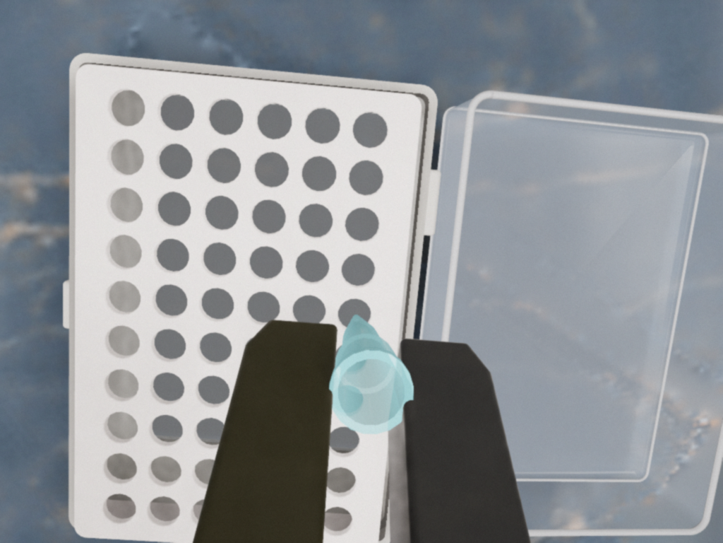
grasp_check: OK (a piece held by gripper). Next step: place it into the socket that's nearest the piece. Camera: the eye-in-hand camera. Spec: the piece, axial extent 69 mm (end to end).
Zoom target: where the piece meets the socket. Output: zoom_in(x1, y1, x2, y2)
zoom_in(300, 280, 420, 400)
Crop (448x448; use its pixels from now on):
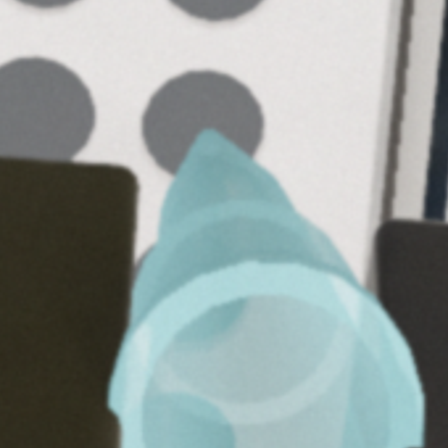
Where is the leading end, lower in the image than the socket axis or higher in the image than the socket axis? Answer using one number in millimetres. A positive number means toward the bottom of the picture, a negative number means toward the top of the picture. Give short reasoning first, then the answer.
Leading end at x=209, y=142, socket at x=203, y=131
Gap along the axis ≈ 3.1 mm
Pushed straight in, it lands at x=208, y=130
Its miss has a component of 1.6 px toward the top of the picture
Scale that way ≈ 15.64 px/mm
Offset = 1.6 / 15.64 = 0.1 mm
So: -0.1
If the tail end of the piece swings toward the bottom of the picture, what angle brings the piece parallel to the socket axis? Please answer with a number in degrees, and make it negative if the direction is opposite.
+8
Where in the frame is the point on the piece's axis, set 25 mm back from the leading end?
x=221, y=200
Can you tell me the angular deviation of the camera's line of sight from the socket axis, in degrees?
14
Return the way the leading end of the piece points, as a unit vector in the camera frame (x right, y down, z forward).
[-0.03, -0.04, 1.00]
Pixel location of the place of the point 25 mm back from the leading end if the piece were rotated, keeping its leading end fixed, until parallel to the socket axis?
x=221, y=268
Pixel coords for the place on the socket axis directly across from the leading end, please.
x=204, y=144
